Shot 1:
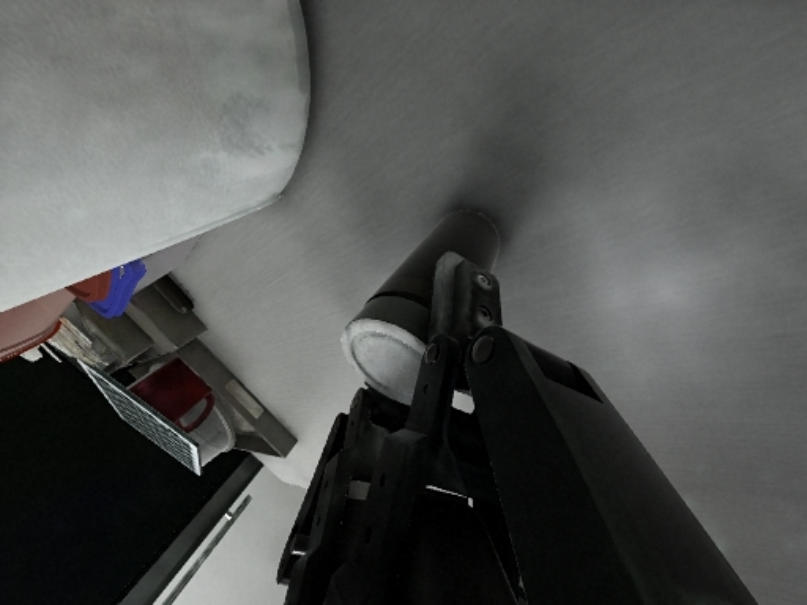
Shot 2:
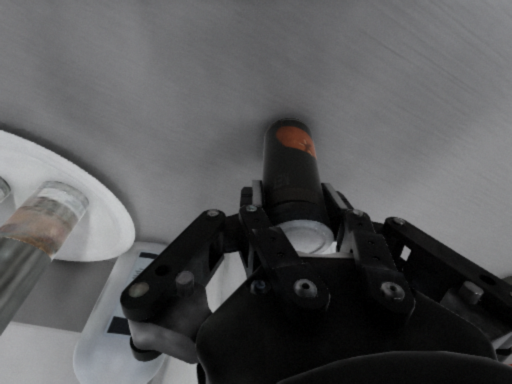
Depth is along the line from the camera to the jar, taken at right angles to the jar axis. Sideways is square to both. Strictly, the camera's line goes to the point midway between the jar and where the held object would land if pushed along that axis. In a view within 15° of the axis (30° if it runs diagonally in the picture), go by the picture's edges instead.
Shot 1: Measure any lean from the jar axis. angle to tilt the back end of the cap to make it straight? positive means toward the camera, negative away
+4°

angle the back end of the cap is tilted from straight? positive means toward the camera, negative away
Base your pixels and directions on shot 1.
-4°

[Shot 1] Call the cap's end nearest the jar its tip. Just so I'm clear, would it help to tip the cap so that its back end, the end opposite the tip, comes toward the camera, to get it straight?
Yes
